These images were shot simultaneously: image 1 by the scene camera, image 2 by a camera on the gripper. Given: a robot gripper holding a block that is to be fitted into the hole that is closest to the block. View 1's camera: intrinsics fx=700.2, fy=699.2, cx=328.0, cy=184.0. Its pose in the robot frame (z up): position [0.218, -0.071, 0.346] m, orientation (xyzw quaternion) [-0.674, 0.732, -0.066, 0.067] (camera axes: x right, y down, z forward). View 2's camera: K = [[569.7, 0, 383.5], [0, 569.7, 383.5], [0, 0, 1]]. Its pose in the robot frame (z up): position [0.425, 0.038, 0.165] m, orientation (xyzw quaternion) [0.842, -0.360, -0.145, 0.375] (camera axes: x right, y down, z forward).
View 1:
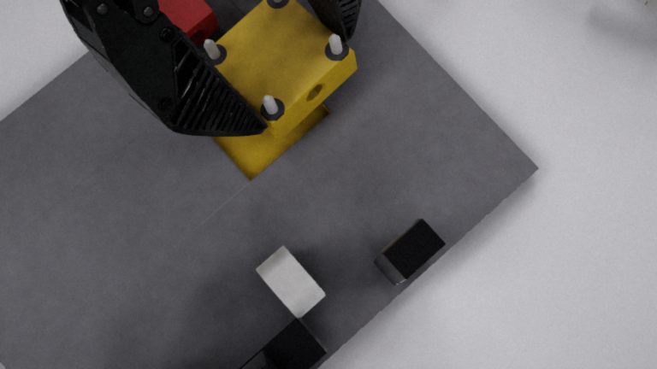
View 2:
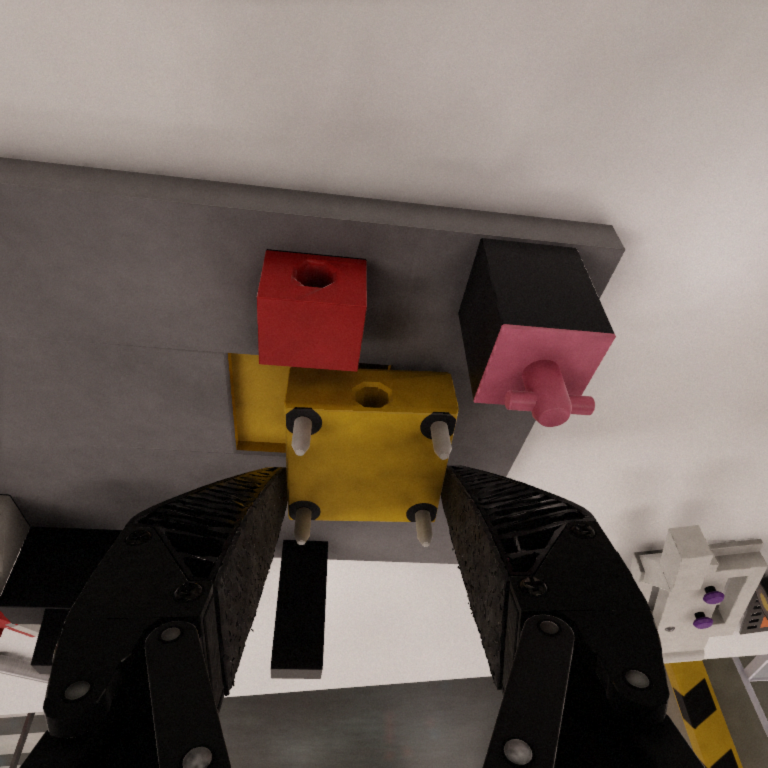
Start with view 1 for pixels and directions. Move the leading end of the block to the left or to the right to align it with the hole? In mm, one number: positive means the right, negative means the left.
-15.7

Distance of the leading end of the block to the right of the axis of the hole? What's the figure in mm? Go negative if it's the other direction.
+15.7

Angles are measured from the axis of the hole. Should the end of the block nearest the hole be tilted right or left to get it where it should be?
left

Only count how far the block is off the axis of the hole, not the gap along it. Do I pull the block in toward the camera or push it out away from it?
Pull it in toward the camera, 9.7 mm.

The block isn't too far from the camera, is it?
Yes, it is.

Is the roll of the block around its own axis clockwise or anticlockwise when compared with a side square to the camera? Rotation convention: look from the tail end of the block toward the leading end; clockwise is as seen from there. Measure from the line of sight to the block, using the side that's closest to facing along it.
anticlockwise

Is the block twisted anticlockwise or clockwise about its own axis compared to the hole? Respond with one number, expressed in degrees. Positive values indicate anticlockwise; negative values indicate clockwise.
+3

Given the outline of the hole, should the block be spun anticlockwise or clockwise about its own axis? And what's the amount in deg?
3° clockwise

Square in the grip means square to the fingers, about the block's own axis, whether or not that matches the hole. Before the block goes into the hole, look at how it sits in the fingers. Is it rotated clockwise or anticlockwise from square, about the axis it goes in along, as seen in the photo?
It's rotated clockwise from square.

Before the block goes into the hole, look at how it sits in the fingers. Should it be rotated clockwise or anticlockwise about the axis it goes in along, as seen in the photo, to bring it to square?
It should be rotated anticlockwise.

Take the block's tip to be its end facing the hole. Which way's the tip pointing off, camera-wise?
Toward the camera.

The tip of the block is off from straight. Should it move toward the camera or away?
away

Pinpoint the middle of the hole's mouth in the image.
(256, 107)

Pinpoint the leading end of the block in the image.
(283, 73)

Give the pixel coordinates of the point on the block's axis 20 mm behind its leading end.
(274, 51)

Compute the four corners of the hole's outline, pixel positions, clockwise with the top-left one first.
(179, 102), (262, 35), (332, 111), (249, 182)

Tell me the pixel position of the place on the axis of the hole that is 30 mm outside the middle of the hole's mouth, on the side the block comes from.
(247, 85)

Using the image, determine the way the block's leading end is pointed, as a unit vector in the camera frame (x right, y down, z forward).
[0.12, 0.30, 0.95]

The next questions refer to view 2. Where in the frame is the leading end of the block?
(366, 426)

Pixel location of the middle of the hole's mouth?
(307, 413)

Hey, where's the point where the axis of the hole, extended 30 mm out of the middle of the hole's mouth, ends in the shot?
(300, 495)

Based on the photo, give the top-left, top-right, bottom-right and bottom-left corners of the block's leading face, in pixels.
(290, 364), (449, 370), (429, 478), (293, 475)

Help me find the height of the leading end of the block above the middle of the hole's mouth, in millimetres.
5.4

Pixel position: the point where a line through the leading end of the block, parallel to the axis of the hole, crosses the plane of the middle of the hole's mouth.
(366, 412)

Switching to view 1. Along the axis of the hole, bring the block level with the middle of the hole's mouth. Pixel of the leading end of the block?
(284, 77)
